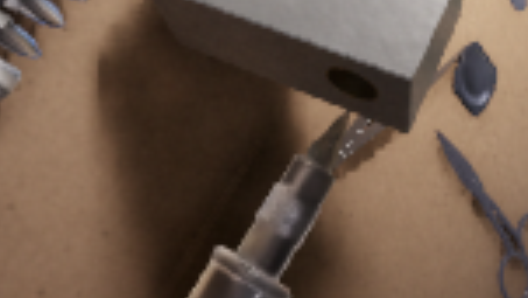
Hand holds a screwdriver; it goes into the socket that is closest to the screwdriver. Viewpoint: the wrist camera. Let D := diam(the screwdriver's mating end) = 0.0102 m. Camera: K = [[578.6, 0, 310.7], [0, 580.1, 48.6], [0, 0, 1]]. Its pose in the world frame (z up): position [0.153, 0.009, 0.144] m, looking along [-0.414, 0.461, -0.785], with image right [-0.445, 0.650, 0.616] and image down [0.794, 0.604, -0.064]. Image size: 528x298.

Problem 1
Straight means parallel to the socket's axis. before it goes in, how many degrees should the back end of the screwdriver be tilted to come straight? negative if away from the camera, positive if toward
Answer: +6.8°

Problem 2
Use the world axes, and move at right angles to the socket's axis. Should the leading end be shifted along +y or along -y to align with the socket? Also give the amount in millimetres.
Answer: -y, 6.1 mm

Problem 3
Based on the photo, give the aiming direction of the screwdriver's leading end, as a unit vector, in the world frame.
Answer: [-0.99, -0.01, 0.14]

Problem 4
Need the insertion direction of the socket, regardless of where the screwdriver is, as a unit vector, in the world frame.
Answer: [-1.00, 0.00, 0.00]

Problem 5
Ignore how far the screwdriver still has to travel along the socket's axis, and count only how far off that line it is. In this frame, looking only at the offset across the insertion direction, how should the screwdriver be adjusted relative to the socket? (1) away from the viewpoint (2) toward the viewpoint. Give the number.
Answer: 2

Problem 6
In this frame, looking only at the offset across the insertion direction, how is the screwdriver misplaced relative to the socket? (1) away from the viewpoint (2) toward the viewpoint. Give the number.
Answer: 1

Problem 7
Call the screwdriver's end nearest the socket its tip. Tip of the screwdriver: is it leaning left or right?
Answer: Right.

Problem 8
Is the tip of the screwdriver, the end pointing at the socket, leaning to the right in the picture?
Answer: Yes

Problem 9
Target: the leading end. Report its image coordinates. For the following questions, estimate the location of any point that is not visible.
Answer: [348, 112]

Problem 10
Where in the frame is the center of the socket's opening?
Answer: [351, 84]

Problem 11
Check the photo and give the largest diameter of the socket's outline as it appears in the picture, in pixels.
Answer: 55 px

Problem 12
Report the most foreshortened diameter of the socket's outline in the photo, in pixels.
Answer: 22 px

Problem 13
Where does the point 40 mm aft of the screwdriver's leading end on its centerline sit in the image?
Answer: [250, 275]

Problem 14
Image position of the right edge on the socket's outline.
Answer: [376, 96]

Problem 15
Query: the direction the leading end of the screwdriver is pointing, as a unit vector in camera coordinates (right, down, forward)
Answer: [0.52, -0.80, 0.30]

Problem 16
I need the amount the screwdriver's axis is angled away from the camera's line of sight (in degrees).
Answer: 76.1°

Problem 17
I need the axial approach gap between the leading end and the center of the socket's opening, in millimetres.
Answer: 3.3 mm

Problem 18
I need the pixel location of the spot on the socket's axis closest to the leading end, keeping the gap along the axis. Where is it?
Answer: [345, 97]

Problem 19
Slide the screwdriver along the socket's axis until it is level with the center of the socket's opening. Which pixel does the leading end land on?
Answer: [354, 100]
